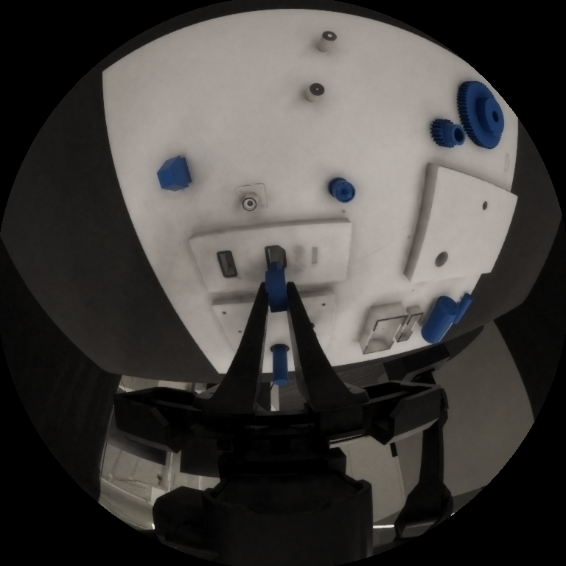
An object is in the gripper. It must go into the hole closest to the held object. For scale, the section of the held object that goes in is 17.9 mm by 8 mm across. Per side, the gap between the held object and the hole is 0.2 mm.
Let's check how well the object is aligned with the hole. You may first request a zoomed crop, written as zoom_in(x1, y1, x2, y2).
zoom_in(220, 230, 320, 330)
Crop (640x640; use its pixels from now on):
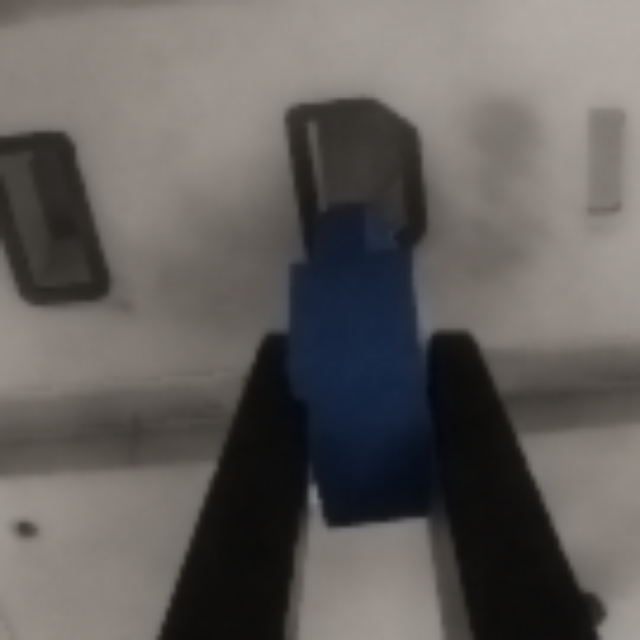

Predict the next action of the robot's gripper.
Shift the object 5.9 mm toward the viewer. Then slide it straight in.

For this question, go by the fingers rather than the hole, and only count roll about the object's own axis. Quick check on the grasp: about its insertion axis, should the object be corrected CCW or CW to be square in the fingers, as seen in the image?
CW

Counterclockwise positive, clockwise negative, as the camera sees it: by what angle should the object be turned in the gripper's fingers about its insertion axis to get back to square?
-8°

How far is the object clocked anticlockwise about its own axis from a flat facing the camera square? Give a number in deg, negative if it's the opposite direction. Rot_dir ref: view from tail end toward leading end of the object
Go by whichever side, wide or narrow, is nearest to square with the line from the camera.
6

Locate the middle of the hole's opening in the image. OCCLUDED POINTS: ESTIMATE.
(359, 188)

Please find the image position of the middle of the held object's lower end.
(362, 275)

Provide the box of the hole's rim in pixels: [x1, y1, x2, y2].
[307, 117, 406, 257]

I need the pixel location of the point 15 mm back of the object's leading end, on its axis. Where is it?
(367, 362)

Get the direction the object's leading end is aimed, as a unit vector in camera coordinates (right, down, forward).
[-0.05, -0.63, 0.78]

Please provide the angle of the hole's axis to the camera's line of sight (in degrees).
32

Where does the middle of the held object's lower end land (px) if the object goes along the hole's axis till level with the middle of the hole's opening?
(361, 231)

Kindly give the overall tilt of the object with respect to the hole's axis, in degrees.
1
